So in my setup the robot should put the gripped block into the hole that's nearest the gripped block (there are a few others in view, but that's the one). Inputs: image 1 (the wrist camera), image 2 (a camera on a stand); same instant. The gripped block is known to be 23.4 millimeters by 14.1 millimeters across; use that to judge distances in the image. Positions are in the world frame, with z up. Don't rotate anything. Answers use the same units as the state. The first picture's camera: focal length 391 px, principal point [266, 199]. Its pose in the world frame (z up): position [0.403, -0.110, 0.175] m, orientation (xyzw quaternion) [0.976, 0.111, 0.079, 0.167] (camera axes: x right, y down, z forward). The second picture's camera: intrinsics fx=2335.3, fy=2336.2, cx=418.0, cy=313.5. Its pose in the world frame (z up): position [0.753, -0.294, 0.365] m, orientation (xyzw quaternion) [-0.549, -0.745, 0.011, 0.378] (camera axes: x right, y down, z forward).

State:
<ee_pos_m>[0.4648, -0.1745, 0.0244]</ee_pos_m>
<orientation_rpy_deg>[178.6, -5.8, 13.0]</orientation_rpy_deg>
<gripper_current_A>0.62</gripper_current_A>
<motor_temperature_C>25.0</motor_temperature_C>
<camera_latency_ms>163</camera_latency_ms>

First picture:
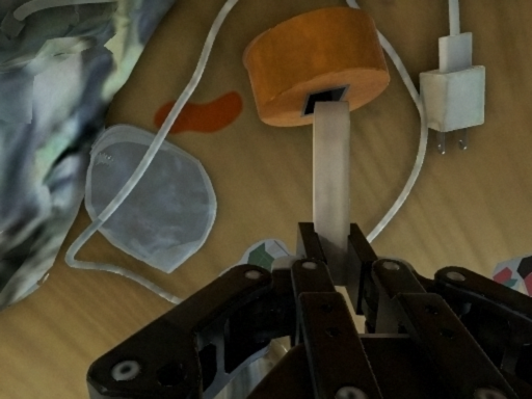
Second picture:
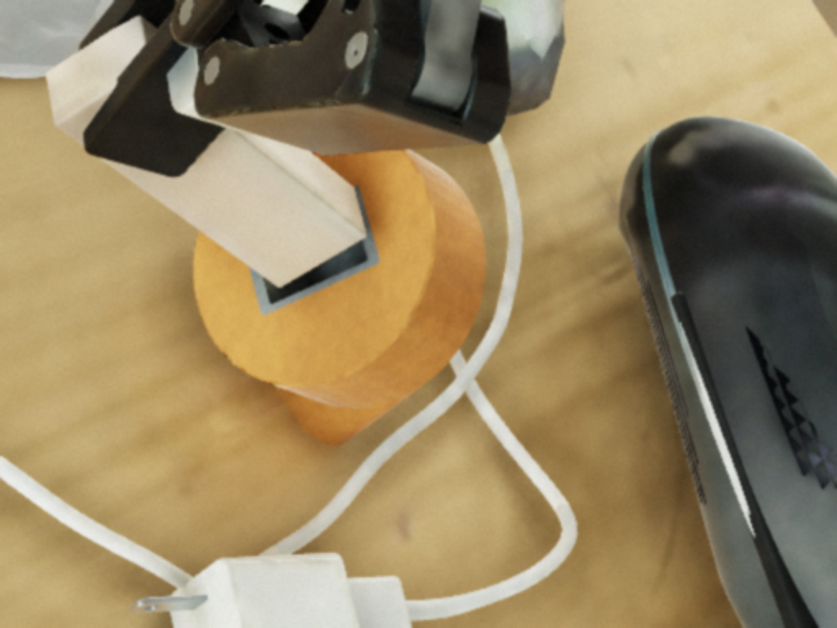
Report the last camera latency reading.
163 ms
